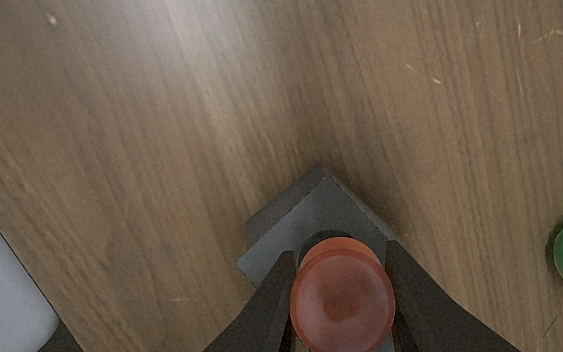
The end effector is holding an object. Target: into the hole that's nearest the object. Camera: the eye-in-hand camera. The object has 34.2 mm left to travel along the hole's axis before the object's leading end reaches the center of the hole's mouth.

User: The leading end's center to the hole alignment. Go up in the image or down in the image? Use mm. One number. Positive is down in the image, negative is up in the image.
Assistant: 0.3

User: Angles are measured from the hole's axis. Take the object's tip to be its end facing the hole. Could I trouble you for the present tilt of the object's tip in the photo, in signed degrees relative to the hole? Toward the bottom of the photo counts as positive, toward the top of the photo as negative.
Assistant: -2°

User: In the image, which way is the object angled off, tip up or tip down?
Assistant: Tip up

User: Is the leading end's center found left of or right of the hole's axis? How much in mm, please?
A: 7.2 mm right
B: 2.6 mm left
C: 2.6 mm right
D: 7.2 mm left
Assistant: C

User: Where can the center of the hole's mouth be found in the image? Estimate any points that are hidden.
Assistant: (331, 266)

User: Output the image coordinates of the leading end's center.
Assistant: (340, 282)

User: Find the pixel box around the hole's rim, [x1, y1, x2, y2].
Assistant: [295, 229, 367, 304]

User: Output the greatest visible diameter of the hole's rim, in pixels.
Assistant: 75 px

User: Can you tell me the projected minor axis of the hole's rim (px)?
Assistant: 71 px

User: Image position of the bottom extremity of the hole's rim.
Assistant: (331, 304)

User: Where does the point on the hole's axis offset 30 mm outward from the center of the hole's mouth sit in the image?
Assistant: (332, 280)

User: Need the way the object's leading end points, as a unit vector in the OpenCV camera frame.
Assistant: [0.01, 0.18, 0.98]

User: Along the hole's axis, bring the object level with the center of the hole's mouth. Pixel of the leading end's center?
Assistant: (338, 265)

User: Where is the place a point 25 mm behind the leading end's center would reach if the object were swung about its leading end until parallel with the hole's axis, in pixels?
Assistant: (343, 301)

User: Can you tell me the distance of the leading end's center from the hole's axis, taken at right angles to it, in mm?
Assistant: 2.7 mm

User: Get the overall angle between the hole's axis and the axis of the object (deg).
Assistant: 2°
